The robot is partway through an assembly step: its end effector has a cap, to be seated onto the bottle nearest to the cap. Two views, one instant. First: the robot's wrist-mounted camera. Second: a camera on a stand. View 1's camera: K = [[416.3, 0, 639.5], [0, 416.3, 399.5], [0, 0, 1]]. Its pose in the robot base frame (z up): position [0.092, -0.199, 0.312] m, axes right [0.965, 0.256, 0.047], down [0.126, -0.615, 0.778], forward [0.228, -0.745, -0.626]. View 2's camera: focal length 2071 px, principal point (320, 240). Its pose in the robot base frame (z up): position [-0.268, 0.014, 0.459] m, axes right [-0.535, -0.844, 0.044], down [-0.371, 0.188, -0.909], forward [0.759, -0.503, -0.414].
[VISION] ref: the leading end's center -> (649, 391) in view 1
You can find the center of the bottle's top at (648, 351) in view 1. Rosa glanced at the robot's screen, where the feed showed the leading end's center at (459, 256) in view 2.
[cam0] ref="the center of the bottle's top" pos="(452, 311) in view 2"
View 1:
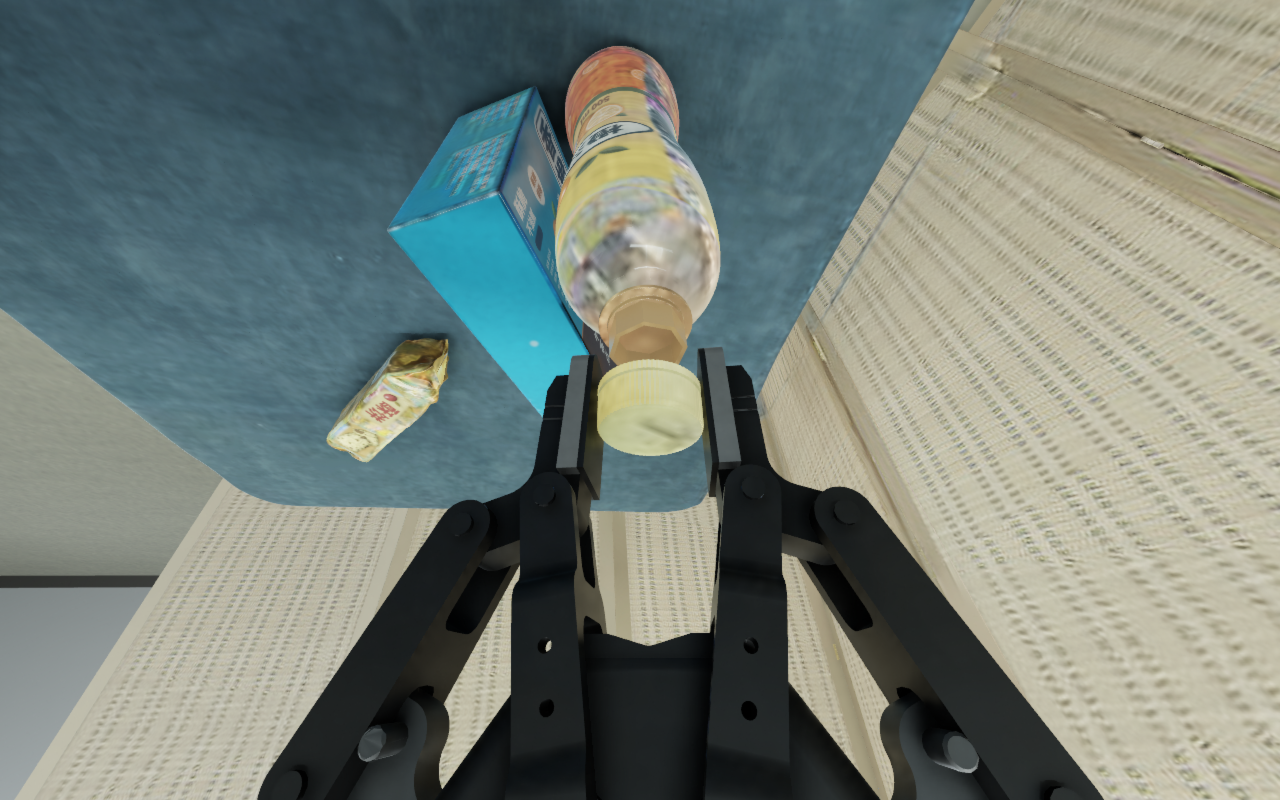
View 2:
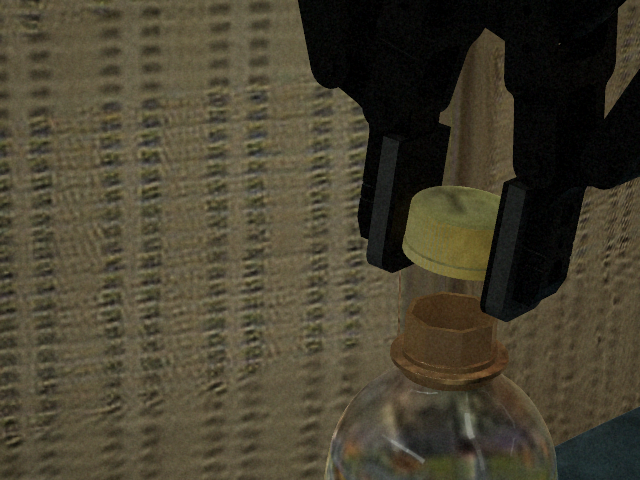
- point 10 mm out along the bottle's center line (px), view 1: (650, 374)
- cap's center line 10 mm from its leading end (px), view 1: (649, 420)
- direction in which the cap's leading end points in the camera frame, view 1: [0.01, -0.83, 0.56]
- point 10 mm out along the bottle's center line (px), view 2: (454, 277)
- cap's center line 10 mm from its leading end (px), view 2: (465, 221)
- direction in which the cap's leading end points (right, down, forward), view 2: [-0.14, 0.91, 0.39]
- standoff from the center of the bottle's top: 16.3 mm
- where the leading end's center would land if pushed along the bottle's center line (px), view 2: (455, 311)
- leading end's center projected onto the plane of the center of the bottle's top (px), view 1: (646, 352)
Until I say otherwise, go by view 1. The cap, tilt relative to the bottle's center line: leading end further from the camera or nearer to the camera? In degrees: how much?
nearer, 4 degrees
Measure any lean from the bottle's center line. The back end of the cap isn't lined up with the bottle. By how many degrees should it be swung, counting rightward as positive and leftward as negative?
+4°
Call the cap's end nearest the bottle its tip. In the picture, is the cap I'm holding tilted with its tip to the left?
No
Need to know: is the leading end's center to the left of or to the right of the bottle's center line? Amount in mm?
left, 0.6 mm
